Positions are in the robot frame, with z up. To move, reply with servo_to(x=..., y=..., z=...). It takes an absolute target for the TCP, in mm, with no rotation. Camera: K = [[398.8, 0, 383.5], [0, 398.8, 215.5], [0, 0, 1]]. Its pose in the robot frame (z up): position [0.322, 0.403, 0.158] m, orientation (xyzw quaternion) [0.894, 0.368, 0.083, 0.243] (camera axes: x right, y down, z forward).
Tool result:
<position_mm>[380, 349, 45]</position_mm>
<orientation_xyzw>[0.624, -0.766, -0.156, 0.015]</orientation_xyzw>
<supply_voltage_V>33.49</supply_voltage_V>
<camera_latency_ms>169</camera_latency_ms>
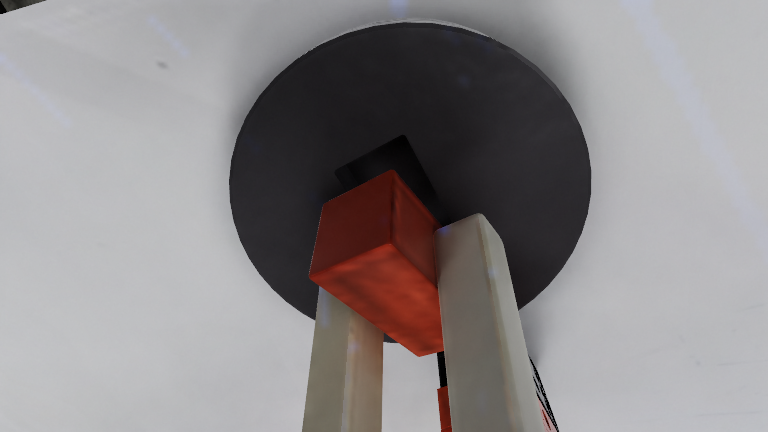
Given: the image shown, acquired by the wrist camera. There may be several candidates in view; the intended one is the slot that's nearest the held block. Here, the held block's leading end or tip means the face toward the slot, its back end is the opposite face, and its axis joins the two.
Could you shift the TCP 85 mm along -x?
servo_to(x=295, y=349, z=45)
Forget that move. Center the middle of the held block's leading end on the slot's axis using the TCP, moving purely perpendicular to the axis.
servo_to(x=380, y=349, z=45)
